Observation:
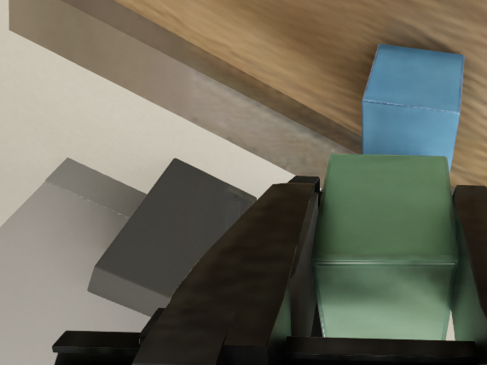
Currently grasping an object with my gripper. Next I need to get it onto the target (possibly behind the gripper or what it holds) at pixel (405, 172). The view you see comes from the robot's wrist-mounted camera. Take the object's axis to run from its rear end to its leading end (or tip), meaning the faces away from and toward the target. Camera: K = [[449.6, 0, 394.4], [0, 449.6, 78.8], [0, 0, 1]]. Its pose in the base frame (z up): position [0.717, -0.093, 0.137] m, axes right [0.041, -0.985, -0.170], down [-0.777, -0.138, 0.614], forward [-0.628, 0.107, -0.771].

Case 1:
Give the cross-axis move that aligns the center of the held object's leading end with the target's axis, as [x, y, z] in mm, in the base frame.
[-2.3, -1.8, 0.0]
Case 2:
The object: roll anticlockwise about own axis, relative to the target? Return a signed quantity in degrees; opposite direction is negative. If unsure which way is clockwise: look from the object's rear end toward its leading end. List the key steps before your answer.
Across its leading end, its midline runs from (335, 227) to (439, 229)
Matched to the target, that would run from (335, 226) to (438, 230)
So it's rolled about 2° anticlockwise
Answer: 2
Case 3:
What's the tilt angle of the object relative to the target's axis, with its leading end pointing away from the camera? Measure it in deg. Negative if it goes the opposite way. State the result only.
4
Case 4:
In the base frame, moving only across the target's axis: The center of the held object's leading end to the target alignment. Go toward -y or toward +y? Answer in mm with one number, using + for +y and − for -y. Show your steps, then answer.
Move to the right ≈ 1.9 mm, along [-0.08, -1.00, 0.00]
Move further from the camera ≈ 2.2 mm, along [-1.00, 0.08, 0.00]
y: 1.9 × -1.0 + 2.2 × 0.08 = -1.7 mm
Answer: -1.7
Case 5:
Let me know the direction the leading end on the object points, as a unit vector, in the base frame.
[-0.06, 0.16, -0.99]
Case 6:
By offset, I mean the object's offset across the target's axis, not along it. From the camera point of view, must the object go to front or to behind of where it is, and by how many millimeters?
To behind, 2.2 mm
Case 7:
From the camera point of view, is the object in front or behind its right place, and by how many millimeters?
In front, 2.2 mm
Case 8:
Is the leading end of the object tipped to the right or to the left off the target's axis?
left
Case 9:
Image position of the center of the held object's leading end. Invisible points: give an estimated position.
(387, 228)
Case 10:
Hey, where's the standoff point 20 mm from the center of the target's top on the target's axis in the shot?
(394, 224)
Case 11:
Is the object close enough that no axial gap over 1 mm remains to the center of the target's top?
no
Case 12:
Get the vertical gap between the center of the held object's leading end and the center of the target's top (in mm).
23.3 mm
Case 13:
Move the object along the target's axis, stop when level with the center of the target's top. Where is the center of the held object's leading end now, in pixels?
(400, 167)
